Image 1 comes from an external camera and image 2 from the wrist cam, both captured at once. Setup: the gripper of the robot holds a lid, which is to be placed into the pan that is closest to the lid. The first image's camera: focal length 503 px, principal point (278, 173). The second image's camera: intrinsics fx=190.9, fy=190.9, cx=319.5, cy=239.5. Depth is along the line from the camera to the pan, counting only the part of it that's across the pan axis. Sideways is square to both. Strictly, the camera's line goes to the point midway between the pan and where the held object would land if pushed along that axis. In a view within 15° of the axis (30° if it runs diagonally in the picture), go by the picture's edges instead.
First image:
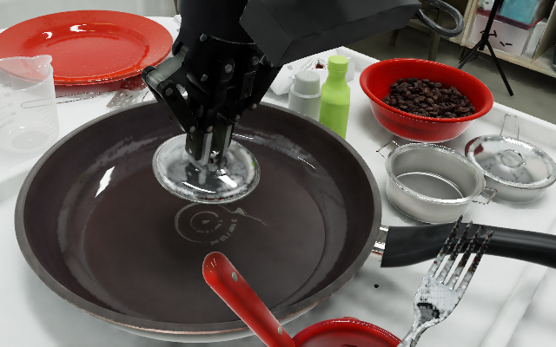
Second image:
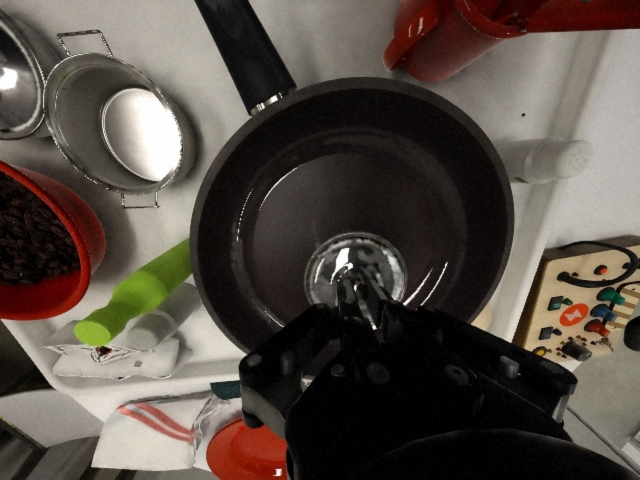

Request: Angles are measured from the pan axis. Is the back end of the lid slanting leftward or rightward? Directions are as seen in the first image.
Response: It slants rightward.
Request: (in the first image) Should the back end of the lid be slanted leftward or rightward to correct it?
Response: It should be slanted leftward.
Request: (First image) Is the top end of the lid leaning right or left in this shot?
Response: Right.
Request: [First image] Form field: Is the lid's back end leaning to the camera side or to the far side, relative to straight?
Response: The back end leans 4° to the camera side.
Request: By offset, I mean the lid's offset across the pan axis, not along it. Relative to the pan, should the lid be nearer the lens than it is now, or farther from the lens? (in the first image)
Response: Nearer
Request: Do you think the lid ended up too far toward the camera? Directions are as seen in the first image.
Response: No
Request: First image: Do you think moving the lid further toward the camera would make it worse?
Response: No
